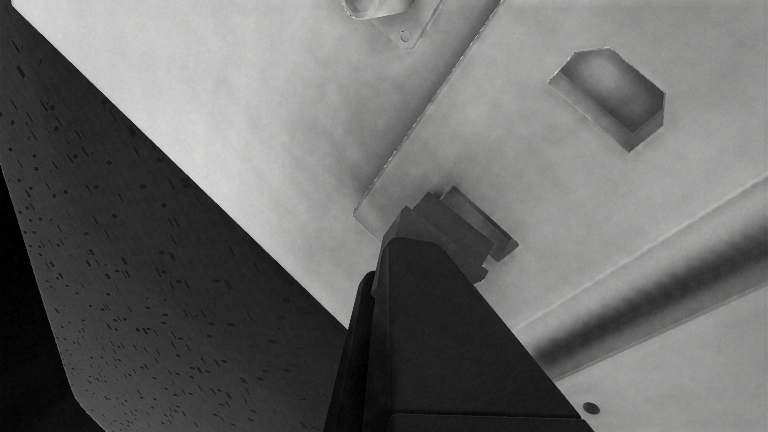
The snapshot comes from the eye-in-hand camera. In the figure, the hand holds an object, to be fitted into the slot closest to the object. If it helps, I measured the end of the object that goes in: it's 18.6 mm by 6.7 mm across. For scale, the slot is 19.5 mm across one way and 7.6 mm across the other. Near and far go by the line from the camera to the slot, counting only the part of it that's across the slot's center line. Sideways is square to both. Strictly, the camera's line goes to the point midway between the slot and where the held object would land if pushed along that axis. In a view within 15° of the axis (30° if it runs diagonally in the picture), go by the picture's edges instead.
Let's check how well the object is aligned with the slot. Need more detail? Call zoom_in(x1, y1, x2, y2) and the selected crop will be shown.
zoom_in(390, 90, 600, 300)
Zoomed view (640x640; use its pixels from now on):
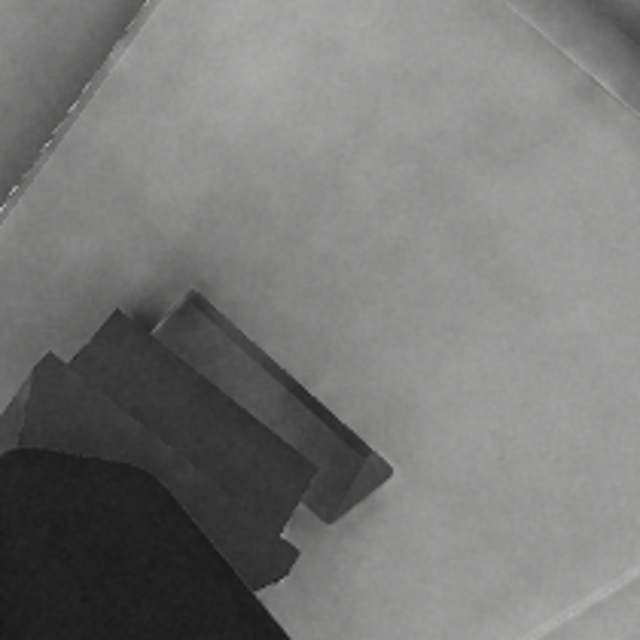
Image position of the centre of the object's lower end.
(194,413)
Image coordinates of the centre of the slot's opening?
(260,408)
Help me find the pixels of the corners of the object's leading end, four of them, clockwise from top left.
(117,308), (319,468), (269,515), (78,361)
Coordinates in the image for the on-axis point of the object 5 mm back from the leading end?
(167,451)
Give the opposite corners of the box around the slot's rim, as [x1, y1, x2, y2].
[134, 287, 395, 525]
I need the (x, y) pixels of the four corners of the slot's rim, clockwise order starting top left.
(192,287), (395,471), (326,525), (134,351)
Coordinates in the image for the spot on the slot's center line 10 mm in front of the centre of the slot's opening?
(210,476)
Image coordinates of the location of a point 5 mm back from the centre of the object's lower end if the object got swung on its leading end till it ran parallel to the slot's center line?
(168,445)
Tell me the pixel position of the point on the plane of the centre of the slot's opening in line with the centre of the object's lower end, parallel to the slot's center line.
(203,402)
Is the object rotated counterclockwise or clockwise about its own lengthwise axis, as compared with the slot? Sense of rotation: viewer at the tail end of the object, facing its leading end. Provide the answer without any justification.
Counterclockwise
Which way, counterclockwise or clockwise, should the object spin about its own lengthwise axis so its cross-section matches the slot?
Clockwise
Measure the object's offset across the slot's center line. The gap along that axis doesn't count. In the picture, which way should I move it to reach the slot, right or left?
right
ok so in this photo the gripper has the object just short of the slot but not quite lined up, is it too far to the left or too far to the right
too far to the left
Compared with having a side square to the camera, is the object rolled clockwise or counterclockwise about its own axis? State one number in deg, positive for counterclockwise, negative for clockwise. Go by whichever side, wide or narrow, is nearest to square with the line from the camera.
-4
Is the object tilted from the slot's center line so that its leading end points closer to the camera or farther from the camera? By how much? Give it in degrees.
Closer, 6°
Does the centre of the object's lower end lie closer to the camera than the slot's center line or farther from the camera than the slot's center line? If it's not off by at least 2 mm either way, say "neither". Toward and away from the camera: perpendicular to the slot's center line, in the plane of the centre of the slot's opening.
Farther
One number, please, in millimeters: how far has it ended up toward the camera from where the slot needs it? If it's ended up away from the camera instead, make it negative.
-2.6 mm
